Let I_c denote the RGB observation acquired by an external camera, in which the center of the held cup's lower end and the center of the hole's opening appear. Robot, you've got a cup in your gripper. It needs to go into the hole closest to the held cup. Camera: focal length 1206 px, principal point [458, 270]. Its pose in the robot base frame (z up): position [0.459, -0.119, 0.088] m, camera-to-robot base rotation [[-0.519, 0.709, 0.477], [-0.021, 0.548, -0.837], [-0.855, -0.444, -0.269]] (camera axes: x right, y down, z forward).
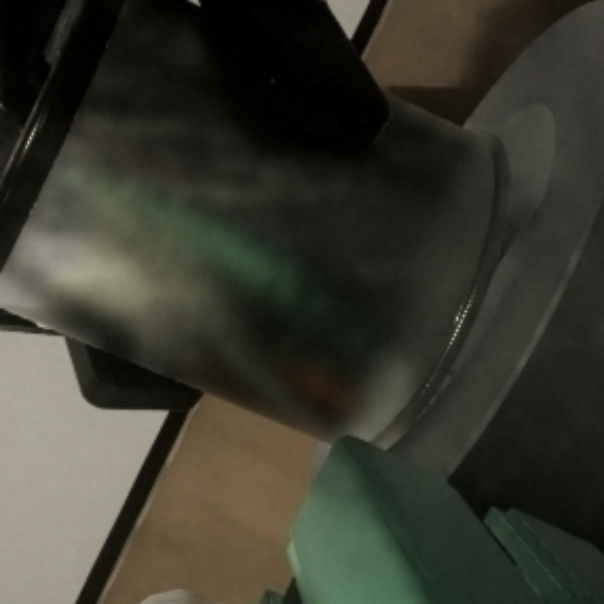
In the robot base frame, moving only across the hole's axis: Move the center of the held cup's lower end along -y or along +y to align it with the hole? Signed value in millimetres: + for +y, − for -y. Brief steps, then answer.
Move toward the bottom of the picture ≈ -6.8 mm, along [0.86, 0.51, 0.00]
Move to the far side ≈ -1.3 mm, along [0.51, -0.86, 0.00]
y: -6.8 × 0.51 + -1.3 × -0.86 = -2.3 mm
Answer: -2.3

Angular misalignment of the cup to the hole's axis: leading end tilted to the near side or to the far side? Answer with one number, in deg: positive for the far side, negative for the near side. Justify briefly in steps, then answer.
If it were straight, the cup would be seen about 76° from end-on
It's seen about 70° from end-on
Its tail end leans 76 - 70 = 6° to the near side, so its leading end points to the far side
Answer: 6

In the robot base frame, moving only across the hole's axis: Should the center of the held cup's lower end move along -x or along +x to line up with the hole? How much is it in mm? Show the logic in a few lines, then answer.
Move toward the bottom of the picture ≈ -6.8 mm, along [0.86, 0.51, 0.00]
Move to the far side ≈ -1.3 mm, along [0.51, -0.86, 0.00]
x: -6.8 × 0.86 + -1.3 × 0.51 = -6.5 mm
Answer: -x, 6.5 mm

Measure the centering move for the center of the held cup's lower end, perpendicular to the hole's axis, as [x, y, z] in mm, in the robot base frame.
[-6.5, -2.3, 0.0]

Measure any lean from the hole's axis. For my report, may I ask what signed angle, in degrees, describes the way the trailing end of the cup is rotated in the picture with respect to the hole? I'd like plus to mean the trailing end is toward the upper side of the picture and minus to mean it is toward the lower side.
-3°

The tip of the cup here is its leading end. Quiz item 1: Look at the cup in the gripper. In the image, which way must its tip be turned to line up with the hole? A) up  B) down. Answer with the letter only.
B

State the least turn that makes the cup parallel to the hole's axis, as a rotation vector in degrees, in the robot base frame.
[6, 1, 0]

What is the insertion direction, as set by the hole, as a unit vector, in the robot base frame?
[0.00, 0.00, -1.00]

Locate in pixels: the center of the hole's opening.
[451, 269]

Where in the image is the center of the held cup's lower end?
[414, 293]

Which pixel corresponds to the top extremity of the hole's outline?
[536, 103]

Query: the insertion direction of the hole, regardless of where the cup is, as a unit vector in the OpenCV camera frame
[0.85, 0.44, 0.27]

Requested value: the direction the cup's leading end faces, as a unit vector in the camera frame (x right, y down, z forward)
[0.85, 0.39, 0.36]

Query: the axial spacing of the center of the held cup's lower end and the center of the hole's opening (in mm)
3.6 mm
